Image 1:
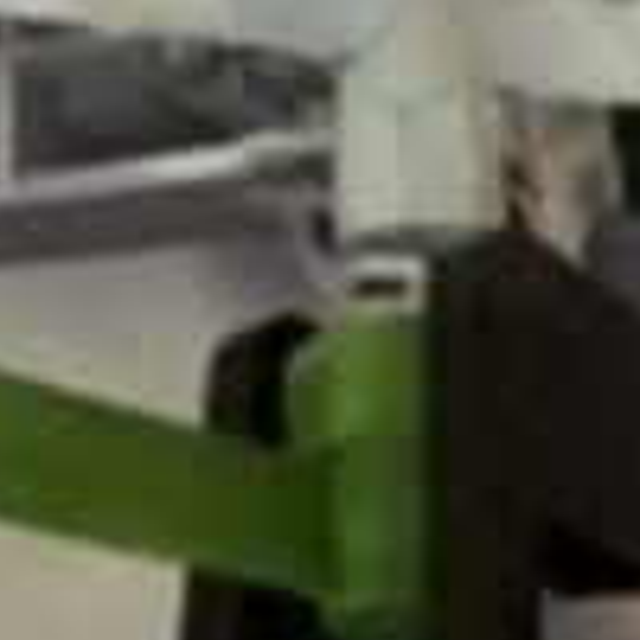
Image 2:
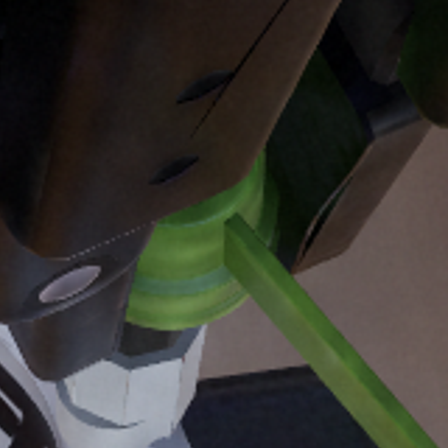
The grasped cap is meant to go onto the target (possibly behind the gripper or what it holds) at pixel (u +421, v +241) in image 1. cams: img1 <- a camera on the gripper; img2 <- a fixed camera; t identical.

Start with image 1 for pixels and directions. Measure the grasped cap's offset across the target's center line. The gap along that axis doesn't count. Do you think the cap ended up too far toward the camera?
No
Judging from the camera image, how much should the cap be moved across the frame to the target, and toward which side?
2 mm toward the right
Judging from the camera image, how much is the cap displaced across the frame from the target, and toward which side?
2 mm toward the left
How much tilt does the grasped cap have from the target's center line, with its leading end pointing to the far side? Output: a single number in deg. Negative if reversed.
23
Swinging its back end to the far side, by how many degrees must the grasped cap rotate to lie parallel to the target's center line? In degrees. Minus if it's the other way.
23
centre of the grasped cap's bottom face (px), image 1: (407, 371)
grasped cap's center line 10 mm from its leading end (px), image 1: (413, 496)
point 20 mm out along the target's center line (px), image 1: (438, 517)
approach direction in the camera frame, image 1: [-0.06, -0.96, 0.26]
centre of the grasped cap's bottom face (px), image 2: (169, 224)
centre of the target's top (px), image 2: (134, 309)
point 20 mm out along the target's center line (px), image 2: (154, 155)
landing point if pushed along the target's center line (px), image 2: (159, 291)
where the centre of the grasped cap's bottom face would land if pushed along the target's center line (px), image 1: (399, 249)
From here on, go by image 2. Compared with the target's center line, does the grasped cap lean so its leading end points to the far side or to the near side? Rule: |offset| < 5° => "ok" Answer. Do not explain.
far side
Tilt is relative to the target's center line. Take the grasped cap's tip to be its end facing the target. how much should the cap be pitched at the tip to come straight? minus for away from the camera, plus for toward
+23°
